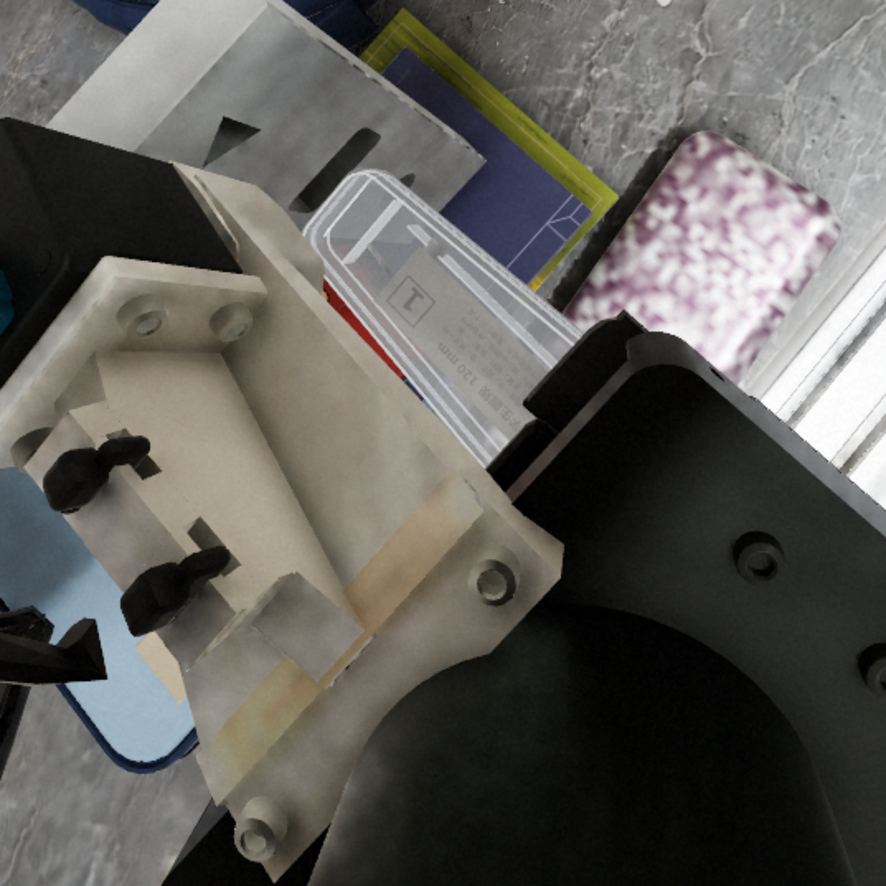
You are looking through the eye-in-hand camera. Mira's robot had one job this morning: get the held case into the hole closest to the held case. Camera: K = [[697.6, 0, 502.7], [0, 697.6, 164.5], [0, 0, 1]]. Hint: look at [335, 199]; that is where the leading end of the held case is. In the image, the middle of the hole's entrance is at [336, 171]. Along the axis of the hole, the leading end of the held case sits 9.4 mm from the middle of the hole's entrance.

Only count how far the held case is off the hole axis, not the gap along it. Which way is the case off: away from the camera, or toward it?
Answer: toward
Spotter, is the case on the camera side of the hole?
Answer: Yes
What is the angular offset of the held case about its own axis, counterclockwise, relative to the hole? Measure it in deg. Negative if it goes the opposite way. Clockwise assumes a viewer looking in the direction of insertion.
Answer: 7
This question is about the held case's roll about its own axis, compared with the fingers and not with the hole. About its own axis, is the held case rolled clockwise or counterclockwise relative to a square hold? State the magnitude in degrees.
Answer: 0°
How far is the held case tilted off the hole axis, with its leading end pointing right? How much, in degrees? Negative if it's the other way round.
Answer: -1
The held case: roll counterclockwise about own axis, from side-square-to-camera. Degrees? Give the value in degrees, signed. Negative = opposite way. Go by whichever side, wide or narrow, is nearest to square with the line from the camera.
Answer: 19
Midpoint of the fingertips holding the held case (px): [593, 450]
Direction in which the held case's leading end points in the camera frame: [-0.72, -0.66, 0.22]
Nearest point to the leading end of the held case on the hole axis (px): [356, 192]
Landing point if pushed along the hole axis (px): [313, 177]
